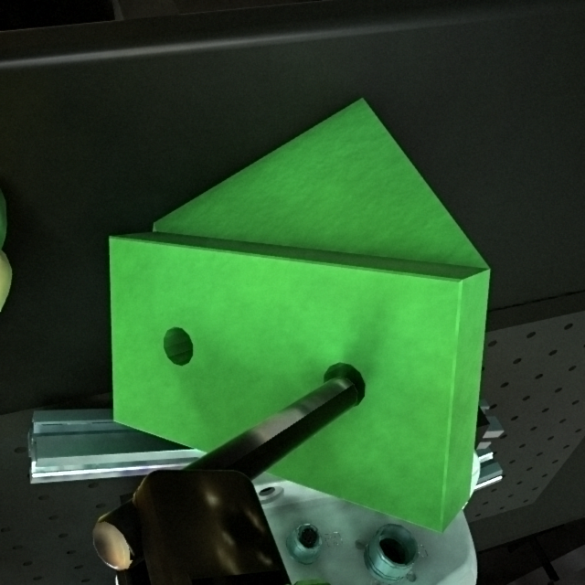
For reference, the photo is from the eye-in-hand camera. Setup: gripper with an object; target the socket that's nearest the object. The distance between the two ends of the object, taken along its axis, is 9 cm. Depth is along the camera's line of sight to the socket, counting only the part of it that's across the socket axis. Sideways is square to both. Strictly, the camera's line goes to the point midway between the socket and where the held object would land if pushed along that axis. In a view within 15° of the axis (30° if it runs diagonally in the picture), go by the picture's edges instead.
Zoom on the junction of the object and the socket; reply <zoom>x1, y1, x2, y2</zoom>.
<zoom>270, 340, 420, 490</zoom>
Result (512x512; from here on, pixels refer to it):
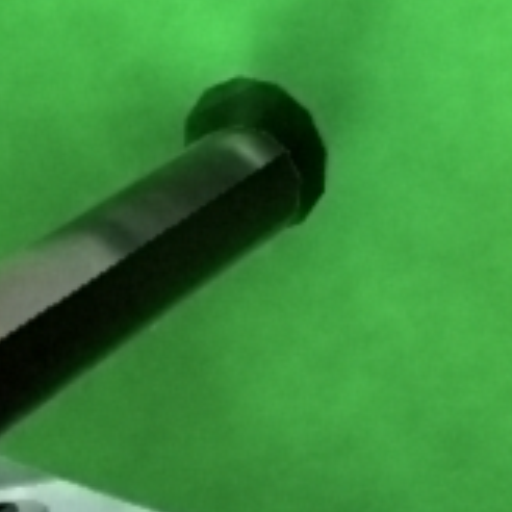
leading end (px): (255, 176)
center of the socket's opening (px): (253, 155)
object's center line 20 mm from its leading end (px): (138, 253)
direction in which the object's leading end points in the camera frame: [0.50, -0.16, 0.85]
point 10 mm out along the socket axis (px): (192, 188)
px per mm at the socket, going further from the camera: 10.1
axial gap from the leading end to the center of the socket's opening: 1 mm
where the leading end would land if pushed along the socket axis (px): (262, 172)
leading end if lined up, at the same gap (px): (247, 158)
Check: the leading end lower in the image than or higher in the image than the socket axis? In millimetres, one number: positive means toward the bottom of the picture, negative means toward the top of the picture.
+2
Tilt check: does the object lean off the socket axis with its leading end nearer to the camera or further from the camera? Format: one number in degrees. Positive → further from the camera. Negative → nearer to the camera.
+2
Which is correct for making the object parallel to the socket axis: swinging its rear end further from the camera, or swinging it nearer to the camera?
further
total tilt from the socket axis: 3 degrees
